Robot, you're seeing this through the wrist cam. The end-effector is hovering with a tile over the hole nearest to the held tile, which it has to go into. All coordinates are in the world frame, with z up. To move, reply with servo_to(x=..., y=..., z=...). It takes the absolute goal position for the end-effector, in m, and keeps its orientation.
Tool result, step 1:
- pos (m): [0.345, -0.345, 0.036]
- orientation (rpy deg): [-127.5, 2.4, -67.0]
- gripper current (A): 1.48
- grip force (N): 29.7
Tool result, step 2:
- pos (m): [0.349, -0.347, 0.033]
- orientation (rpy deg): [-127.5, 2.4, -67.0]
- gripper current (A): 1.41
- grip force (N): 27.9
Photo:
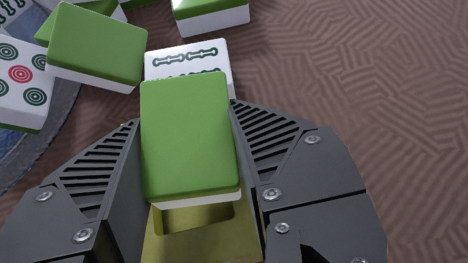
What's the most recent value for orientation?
[-127.5, 2.4, -67.0]
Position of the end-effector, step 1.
[0.345, -0.345, 0.036]
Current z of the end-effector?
0.033 m
